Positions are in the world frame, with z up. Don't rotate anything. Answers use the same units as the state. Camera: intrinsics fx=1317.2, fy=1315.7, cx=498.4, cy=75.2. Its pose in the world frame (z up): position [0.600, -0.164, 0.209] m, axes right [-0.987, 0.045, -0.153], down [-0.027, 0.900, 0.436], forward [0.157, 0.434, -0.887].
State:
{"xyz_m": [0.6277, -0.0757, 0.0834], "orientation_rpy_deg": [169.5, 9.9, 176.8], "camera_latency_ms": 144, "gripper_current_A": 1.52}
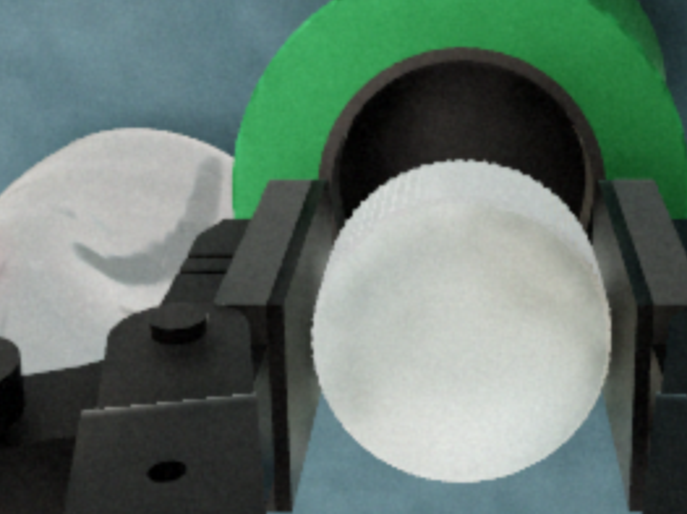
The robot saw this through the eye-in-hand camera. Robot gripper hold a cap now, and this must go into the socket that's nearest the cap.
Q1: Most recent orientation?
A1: [169.5, 9.9, 176.8]
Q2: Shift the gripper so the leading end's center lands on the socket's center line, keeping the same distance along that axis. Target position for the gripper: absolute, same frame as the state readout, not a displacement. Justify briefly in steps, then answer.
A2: Now at [0.6277, -0.0757, 0.0834]
Move by [0.0003, -0.0087, -0.0035]
x: 0.6277 + 0.0003 = 0.6280
y: -0.0757 - 0.0087 = -0.0844
z: 0.0834 - 0.0035 = 0.0799
Answer: [0.6280, -0.0844, 0.0799]
